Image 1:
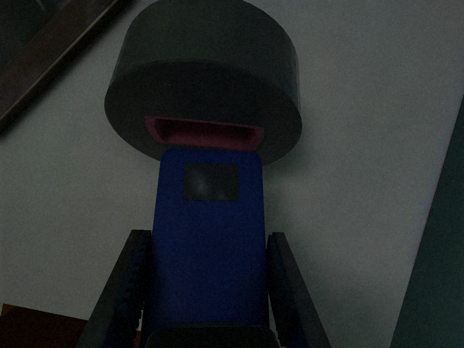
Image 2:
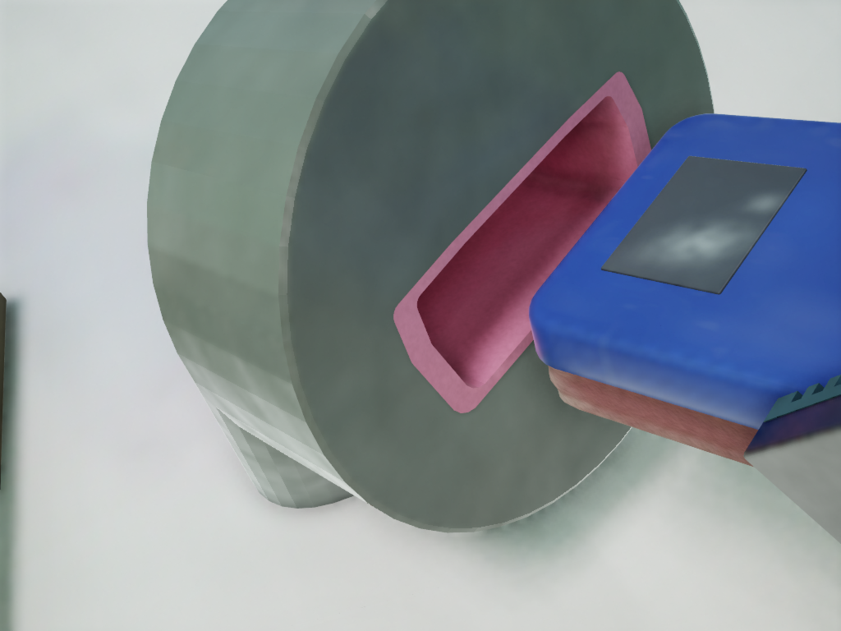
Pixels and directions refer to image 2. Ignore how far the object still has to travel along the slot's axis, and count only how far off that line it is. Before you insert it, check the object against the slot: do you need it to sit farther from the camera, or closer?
Closer
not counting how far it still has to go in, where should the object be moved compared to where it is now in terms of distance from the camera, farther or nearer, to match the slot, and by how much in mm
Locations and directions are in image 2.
nearer, 6.9 mm
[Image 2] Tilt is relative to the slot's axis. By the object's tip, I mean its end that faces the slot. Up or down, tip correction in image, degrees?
Up 1.9°
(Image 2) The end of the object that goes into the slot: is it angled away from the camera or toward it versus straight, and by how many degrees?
Toward the camera, 3.7°
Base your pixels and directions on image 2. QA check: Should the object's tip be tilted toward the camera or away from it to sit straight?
The tip should be tilted 3.7° away from the camera.
